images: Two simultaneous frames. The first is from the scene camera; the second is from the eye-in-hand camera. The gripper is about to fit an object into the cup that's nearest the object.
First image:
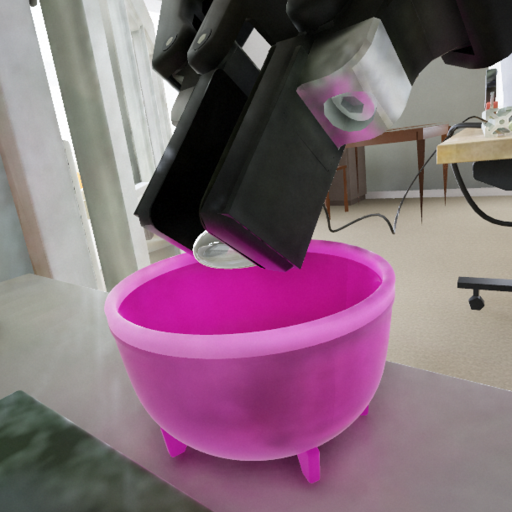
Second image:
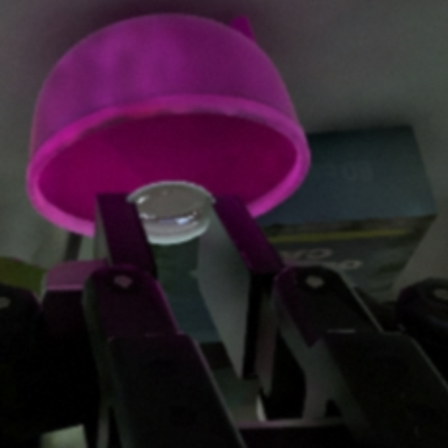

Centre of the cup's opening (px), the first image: (246, 274)
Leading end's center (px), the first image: (241, 259)
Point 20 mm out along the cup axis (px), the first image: (233, 179)
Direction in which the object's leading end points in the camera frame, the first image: [0.11, 0.97, 0.22]
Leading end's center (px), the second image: (166, 199)
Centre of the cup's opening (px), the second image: (167, 184)
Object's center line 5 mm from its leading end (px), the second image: (169, 220)
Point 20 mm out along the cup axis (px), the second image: (177, 273)
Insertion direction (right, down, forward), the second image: [-0.04, -0.87, 0.50]
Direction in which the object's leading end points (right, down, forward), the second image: [-0.03, -0.84, 0.54]
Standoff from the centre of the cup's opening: 3.3 mm
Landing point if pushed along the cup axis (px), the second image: (164, 185)
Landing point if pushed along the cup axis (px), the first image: (243, 274)
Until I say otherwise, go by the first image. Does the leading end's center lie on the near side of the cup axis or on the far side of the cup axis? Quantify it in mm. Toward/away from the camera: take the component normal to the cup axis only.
0.1 mm to the near side
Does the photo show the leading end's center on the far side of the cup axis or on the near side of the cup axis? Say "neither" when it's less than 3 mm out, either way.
neither
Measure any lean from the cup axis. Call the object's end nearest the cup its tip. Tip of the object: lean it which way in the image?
Right
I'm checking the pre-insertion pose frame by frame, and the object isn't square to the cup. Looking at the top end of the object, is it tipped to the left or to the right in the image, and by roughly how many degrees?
To the right, about 2°
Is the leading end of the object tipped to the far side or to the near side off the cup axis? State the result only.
Near side
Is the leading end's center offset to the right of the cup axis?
No
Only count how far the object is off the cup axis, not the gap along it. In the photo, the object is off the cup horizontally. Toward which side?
The left side
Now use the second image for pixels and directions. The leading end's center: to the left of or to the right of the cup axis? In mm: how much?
0.5 mm left
